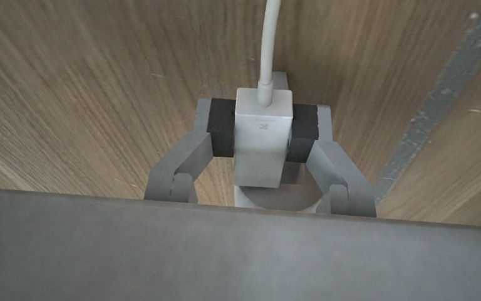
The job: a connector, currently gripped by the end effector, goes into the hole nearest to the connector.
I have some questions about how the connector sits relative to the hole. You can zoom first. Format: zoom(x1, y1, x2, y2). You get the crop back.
zoom(140, 40, 340, 240)
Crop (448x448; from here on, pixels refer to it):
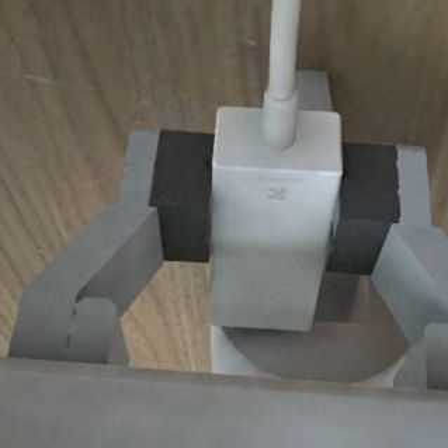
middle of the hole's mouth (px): (317, 287)
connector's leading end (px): (261, 297)
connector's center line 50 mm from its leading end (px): (275, 132)
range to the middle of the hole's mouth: 16.4 cm
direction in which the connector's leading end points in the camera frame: [-0.01, 0.58, 0.81]
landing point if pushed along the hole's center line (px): (261, 304)
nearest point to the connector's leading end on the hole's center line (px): (318, 280)

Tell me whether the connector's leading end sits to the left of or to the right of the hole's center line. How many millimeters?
left, 12 mm

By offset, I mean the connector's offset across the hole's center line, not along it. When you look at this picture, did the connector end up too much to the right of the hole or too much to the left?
left

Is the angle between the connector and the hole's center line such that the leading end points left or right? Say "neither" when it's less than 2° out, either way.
neither

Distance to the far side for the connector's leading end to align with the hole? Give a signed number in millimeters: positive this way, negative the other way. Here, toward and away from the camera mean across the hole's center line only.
6

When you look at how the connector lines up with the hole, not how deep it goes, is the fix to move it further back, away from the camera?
Yes

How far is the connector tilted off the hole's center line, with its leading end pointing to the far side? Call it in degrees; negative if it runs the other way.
-2
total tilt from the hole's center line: 2°
